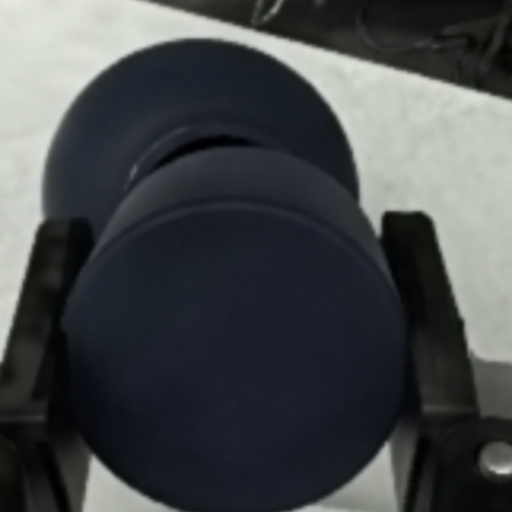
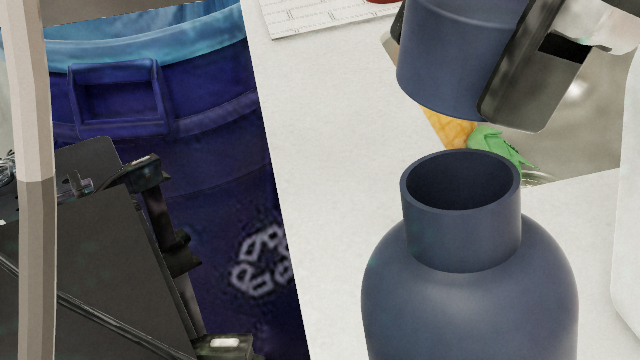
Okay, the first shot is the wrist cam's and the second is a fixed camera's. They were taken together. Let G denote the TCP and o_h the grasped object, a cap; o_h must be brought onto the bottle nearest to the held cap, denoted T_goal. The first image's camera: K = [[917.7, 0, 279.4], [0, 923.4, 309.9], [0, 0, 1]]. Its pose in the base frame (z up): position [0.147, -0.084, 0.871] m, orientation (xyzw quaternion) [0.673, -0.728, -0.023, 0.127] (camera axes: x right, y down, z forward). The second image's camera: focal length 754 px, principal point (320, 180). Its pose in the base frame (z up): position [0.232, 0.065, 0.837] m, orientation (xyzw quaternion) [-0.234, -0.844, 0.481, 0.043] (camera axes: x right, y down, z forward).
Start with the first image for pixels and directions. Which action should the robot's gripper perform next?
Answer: Swing the cap's back end 8° to the right and 10° toward the top of the picture, pivoting on its leading end. Shift the cap 5 mm toward the top of the picture. Then push it straight on.
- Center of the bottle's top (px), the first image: (223, 228)
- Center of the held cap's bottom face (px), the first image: (241, 288)
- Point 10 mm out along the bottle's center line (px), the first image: (229, 235)
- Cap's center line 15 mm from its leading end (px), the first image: (238, 328)
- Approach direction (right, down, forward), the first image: [-0.15, -0.21, 0.97]
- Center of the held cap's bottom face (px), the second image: (469, 84)
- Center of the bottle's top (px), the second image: (458, 179)
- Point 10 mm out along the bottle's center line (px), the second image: (457, 151)
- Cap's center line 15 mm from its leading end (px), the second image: (479, 36)
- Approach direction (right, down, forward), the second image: [0.15, 0.83, 0.53]
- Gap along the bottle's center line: 31 mm
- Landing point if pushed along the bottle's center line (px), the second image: (473, 174)
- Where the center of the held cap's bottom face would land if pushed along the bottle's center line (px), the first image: (222, 256)
